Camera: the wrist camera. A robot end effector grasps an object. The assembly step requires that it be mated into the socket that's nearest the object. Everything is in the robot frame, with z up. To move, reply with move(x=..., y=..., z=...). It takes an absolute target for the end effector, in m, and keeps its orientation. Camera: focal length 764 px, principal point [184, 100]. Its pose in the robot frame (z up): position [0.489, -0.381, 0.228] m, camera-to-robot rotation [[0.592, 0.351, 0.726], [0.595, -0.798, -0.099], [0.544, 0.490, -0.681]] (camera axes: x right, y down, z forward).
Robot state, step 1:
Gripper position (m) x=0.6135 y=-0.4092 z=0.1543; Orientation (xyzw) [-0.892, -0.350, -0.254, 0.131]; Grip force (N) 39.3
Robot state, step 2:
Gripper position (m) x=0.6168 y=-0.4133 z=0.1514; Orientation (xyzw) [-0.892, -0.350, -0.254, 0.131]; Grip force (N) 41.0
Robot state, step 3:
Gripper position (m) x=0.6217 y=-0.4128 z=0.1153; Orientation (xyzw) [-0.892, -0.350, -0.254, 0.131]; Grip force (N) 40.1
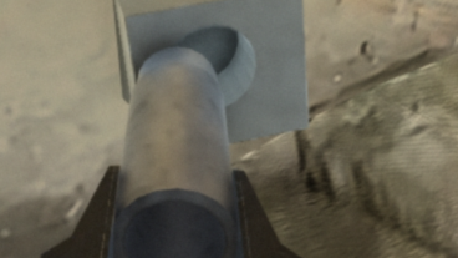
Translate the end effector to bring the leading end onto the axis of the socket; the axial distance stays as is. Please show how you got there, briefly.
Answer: Now at x=0.6217 y=-0.4128 z=0.1153
Move by x=0.0060 y=0.0088 z=0.0039
x: 0.6217 + 0.0060 = 0.6277
y: -0.4128 + 0.0088 = -0.4040
z: 0.1153 + 0.0039 = 0.1192
Final answer: move(x=0.6277, y=-0.4040, z=0.1192)
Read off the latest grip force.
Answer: 40.1 N
